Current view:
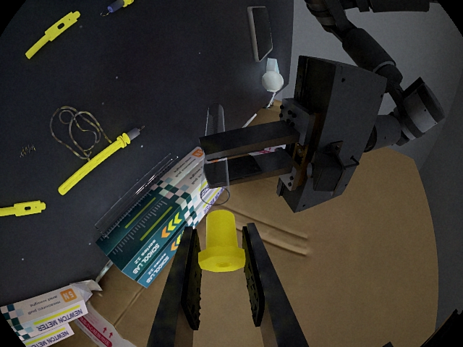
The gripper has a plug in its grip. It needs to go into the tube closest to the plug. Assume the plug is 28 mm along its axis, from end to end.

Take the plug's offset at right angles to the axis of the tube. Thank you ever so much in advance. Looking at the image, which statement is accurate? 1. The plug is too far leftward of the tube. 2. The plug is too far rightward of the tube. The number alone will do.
2
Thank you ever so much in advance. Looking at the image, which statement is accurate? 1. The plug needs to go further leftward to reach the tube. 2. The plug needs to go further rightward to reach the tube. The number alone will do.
1
